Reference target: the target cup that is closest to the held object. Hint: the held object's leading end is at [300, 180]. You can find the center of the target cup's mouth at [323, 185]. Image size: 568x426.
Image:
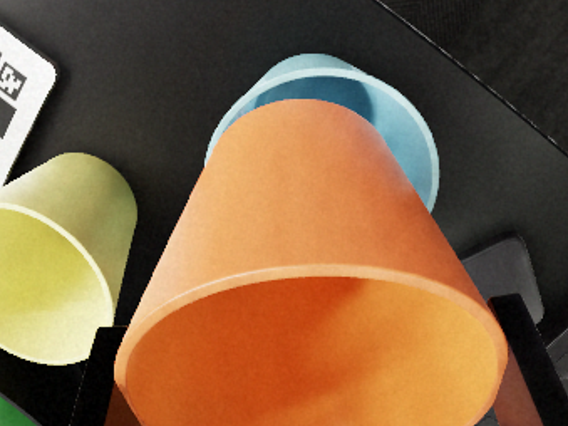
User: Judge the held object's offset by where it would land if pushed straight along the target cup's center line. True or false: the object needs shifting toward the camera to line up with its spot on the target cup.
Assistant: False
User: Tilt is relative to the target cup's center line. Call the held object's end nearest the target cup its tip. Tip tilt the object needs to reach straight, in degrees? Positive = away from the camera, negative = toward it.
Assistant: +10.1°
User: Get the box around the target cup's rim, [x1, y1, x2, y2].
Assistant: [211, 76, 431, 278]
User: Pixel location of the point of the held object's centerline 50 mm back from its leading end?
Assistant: [307, 298]
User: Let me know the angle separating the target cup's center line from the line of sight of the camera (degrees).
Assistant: 24.6 degrees
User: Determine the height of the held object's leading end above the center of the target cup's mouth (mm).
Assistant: 7 mm
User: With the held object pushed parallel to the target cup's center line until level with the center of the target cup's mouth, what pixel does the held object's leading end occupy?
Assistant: [300, 172]
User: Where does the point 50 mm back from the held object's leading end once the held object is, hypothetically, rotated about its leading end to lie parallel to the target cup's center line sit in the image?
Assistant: [305, 269]
